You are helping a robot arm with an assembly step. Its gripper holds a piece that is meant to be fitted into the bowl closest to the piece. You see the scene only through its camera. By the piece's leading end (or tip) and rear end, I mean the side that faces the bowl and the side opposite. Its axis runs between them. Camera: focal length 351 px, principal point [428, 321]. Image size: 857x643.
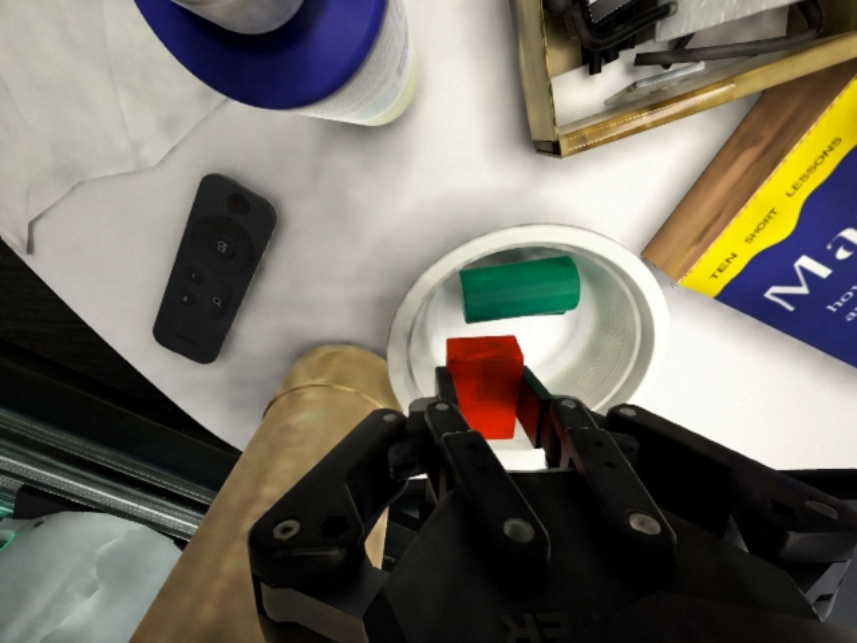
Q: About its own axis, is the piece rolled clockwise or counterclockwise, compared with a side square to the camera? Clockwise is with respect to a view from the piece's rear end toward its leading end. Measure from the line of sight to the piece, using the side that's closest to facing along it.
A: clockwise
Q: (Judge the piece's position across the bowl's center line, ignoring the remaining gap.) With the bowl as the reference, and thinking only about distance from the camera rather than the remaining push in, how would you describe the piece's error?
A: Closer to the camera than the target
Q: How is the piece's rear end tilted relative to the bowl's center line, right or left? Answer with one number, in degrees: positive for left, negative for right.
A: -1
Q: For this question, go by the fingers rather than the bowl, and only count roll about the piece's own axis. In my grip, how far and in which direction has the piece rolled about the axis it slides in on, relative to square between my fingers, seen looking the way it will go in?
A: 2° counterclockwise
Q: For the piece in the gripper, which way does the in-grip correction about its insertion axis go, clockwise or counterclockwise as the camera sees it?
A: clockwise
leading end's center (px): [477, 376]
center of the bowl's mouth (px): [524, 364]
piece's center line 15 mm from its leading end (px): [481, 395]
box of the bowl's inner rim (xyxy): [401, 243, 651, 451]
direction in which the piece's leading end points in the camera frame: [0.00, -0.46, 0.89]
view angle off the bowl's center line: 37°
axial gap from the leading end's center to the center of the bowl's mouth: 18.6 mm
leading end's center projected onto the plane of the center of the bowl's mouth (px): [474, 356]
